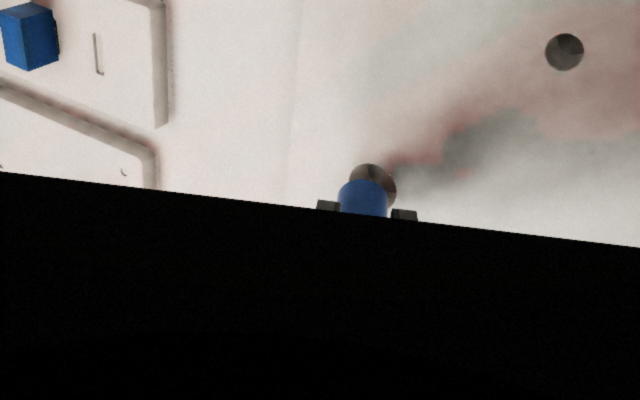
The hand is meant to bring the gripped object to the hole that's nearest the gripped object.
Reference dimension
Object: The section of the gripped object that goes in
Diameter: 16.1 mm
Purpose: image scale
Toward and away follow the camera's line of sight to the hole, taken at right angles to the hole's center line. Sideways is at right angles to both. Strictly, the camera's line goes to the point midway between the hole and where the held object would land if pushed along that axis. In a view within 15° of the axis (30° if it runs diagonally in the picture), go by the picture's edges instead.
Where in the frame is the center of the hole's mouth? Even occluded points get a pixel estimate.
(372, 187)

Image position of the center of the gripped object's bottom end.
(362, 198)

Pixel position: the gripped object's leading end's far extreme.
(348, 213)

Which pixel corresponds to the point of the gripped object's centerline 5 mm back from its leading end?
(361, 208)

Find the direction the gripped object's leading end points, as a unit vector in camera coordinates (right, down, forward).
[0.11, -0.64, 0.76]

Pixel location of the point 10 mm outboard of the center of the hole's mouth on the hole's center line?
(358, 201)

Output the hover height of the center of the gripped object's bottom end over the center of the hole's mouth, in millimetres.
7.0

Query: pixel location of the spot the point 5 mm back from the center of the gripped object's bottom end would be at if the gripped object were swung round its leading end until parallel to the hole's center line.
(355, 205)

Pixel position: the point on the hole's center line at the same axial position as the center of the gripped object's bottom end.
(362, 197)

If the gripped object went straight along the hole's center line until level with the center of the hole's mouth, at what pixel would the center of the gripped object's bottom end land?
(372, 188)

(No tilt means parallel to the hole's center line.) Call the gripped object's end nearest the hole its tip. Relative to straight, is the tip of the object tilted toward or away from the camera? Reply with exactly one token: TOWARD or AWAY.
AWAY

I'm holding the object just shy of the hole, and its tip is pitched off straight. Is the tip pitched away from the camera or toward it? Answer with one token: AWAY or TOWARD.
AWAY
